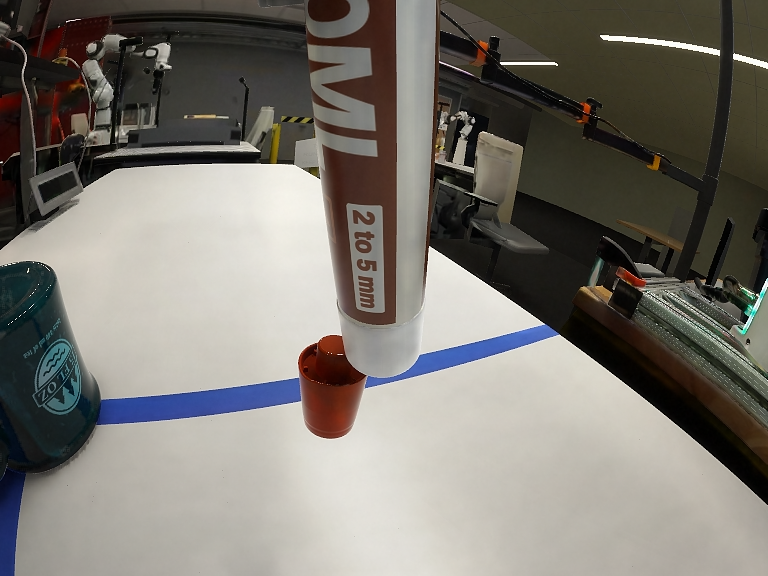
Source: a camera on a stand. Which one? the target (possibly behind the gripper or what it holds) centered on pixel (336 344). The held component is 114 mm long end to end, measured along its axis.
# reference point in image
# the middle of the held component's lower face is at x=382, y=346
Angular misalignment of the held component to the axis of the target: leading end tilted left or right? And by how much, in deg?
right, 9°
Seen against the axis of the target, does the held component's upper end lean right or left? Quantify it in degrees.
left, 9°
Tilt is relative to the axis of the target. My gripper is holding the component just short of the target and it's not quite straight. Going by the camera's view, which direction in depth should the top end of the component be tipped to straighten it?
Away from the camera
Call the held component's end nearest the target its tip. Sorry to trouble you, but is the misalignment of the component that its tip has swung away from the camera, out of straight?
Yes
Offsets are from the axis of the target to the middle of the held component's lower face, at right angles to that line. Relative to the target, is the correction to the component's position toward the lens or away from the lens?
Away from the lens
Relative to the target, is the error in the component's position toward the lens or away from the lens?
Toward the lens
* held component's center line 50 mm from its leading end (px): x=375, y=123
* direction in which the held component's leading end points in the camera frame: [0.02, 0.74, 0.67]
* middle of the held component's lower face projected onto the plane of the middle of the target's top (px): x=380, y=357
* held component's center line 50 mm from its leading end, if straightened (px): x=426, y=119
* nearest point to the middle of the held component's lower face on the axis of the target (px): x=337, y=332
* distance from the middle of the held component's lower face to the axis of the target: 11 mm
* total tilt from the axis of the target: 19°
